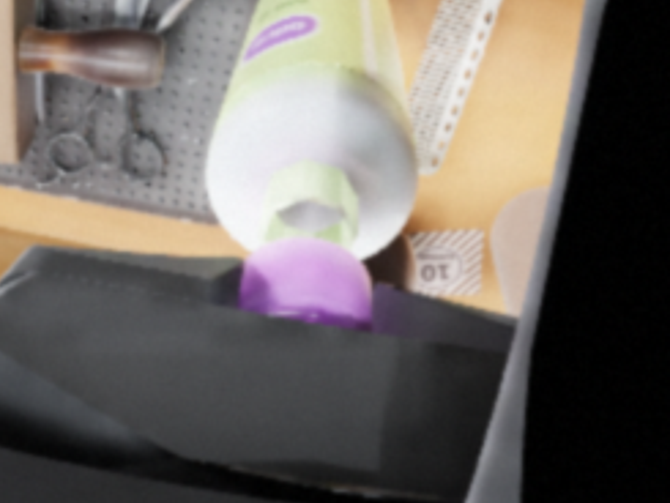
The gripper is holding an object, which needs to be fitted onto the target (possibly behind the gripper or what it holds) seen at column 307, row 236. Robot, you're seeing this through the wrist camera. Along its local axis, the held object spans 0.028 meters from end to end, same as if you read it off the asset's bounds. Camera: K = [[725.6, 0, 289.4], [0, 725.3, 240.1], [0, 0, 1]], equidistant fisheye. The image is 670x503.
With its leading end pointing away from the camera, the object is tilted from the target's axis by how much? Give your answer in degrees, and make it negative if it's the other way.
-7

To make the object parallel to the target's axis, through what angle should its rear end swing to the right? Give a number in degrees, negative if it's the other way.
-1
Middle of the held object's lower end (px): (303, 283)
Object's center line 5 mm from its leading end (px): (302, 301)
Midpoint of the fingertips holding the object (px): (303, 301)
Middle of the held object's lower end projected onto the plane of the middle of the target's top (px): (307, 238)
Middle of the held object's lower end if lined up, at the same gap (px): (304, 282)
